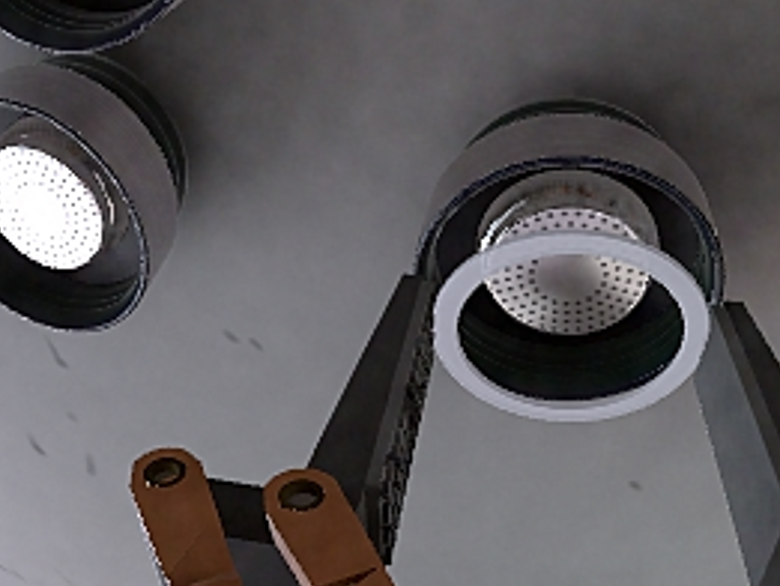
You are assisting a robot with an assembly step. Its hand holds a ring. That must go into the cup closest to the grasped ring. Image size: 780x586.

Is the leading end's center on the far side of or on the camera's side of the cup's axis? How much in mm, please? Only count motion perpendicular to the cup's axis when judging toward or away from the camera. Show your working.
Leading end at (570, 333), cup at (569, 294)
Gap along the axis ≈ 7.3 mm
Pushed straight in, it lands at (570, 311)
Its miss has a component of 16.7 px away from the camera
Scale that way ≈ 3.52 px/mm
Offset = 16.7 / 3.52 = 4.7 mm
Answer: far side, 4.7 mm

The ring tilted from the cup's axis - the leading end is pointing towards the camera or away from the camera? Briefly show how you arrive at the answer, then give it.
If it were straight, the ring would be seen about 42° from end-on
It's seen about 48° from end-on
Its rear end leans 48 - 42 = 6° away from the camera, so its leading end points towards the camera
Answer: towards

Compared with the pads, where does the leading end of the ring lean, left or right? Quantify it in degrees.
Can't tell exactly from this view: probably between 39° left and 35° right. I'd look again from closer, or from another side.
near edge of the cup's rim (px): (564, 163)
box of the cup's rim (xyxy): [420, 164, 716, 397]
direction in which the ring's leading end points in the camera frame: [0.03, -0.64, 0.77]
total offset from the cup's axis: 4.8 mm
